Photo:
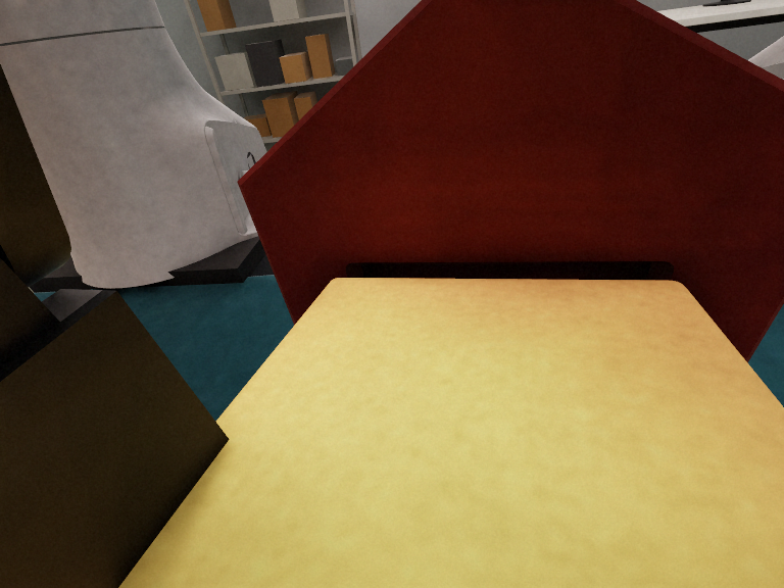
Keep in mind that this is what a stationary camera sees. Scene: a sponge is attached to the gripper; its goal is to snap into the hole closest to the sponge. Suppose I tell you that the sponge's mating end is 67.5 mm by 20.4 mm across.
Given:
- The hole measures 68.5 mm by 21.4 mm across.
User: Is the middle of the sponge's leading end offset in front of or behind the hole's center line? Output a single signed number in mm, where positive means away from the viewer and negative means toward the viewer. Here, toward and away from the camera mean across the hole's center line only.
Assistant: -1.9
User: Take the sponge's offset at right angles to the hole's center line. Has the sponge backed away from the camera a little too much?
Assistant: No
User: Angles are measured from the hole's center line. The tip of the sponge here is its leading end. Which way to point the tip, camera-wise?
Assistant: Toward the camera.
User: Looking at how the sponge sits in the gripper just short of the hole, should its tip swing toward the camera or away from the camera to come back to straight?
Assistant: Its tip should swing 7° toward the camera.
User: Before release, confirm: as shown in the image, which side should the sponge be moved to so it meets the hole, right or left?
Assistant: Right
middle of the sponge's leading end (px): [486, 317]
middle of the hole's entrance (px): [491, 301]
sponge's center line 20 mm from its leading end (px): [483, 383]
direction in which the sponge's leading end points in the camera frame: [0.23, -0.50, 0.83]
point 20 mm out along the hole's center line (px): [490, 366]
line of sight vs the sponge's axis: 33 degrees
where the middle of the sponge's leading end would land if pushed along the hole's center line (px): [486, 294]
